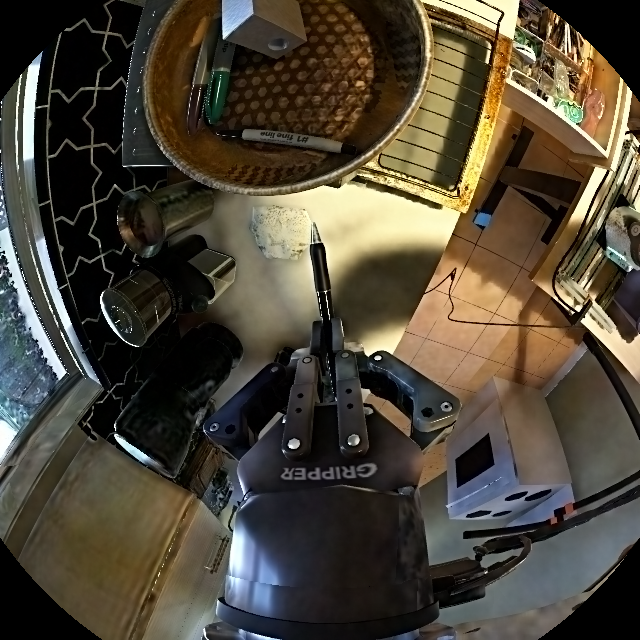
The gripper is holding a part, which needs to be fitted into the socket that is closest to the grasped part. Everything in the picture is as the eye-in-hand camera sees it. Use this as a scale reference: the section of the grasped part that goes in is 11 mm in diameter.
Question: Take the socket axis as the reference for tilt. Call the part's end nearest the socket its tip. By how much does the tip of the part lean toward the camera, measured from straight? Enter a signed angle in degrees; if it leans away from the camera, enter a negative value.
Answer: -3°
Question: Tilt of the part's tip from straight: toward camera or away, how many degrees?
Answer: Away, 3°
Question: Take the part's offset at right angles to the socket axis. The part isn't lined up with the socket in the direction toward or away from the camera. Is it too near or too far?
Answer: Too far
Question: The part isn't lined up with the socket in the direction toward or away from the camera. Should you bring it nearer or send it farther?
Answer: Nearer
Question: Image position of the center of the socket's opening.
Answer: (278, 44)
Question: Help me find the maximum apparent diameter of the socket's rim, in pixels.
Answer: 21
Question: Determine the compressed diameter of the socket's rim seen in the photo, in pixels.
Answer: 11
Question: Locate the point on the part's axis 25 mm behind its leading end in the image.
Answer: (318, 257)
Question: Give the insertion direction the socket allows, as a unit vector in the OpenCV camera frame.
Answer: [-0.15, -0.94, -0.31]
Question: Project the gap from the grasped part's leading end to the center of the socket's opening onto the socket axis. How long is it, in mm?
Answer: 154 mm
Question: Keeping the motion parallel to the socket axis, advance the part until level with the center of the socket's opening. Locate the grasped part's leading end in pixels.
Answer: (284, 45)
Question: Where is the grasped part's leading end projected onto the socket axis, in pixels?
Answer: (306, 223)
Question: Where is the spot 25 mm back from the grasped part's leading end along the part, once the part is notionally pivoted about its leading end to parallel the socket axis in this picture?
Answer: (318, 257)
